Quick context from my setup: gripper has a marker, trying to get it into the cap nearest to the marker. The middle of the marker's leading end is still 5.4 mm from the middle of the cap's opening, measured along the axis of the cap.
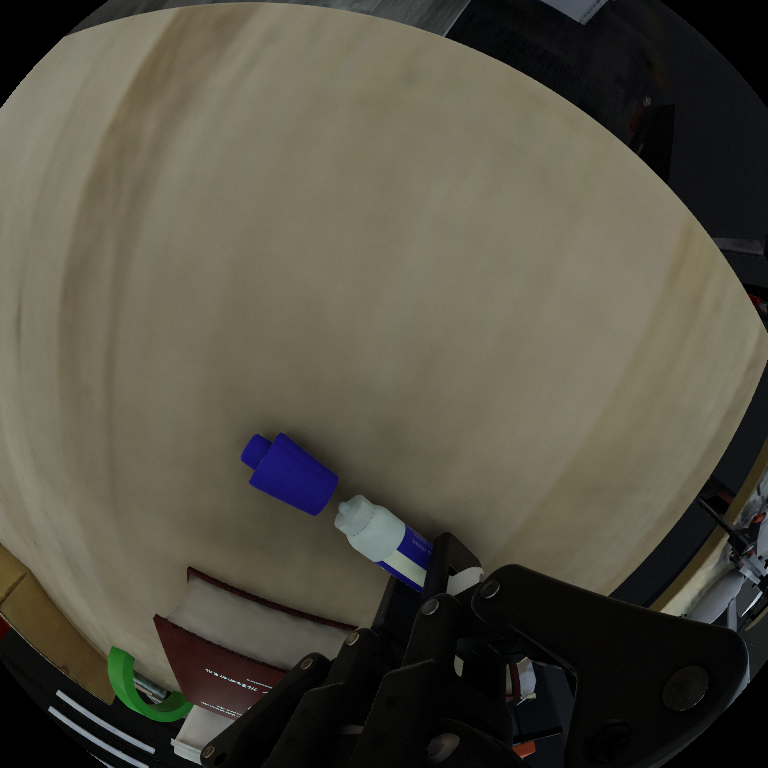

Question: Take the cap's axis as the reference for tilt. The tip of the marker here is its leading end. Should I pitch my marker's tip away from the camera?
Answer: Yes.
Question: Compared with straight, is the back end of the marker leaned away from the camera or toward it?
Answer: Away from the camera
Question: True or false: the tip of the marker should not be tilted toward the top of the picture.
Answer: True
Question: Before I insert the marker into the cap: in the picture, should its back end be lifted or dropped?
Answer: Lifted
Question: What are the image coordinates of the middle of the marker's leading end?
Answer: (339, 503)
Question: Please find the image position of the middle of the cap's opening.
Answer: (325, 495)
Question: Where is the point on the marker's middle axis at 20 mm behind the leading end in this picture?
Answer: (383, 538)
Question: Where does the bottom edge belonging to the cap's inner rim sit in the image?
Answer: (314, 514)
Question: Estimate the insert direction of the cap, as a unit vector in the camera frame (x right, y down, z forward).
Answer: [-0.81, -0.57, -0.18]
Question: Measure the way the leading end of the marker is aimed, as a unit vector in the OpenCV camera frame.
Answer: [-0.69, -0.70, -0.18]
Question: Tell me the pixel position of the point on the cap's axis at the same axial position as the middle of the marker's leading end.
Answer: (340, 504)
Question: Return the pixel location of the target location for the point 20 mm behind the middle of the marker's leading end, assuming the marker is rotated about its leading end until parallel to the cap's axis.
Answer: (390, 531)
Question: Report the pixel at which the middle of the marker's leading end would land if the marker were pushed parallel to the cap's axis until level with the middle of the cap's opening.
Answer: (325, 495)
